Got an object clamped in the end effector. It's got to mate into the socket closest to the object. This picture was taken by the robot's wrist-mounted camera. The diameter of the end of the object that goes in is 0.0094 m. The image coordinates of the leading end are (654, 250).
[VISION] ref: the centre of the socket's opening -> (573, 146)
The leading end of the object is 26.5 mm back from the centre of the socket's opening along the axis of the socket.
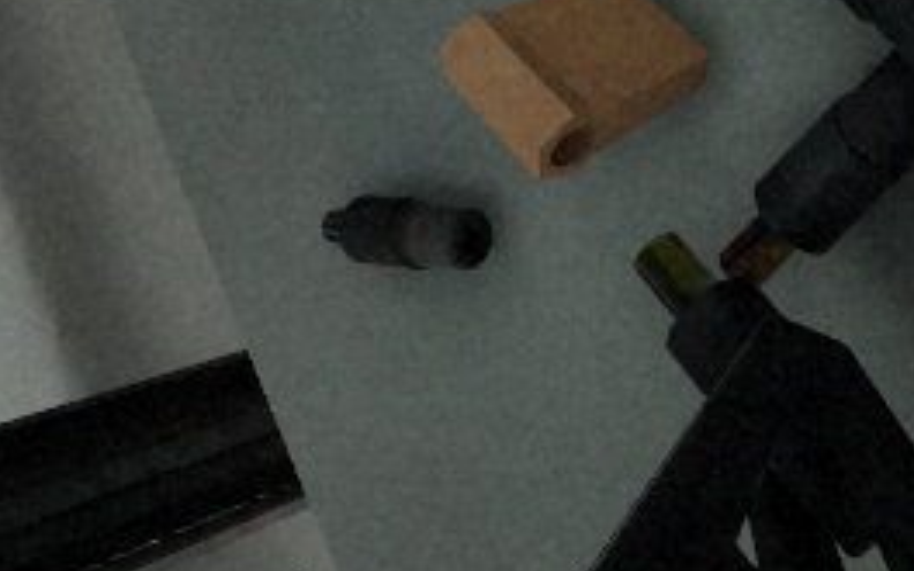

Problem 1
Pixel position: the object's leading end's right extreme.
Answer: (675, 231)

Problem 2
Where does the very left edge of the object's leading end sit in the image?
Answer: (632, 268)

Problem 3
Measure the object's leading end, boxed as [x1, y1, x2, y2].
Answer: [631, 230, 676, 269]

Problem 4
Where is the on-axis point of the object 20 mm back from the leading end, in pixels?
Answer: (729, 338)

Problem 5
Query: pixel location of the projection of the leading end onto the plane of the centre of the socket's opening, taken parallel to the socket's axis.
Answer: (560, 148)

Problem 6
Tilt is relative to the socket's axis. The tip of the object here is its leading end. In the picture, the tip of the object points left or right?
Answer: right

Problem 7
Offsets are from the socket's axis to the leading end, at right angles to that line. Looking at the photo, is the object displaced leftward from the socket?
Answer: Yes

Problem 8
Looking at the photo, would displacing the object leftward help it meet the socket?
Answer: No

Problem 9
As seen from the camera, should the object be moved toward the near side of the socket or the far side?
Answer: far

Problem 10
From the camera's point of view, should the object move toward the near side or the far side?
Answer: Toward the far side.
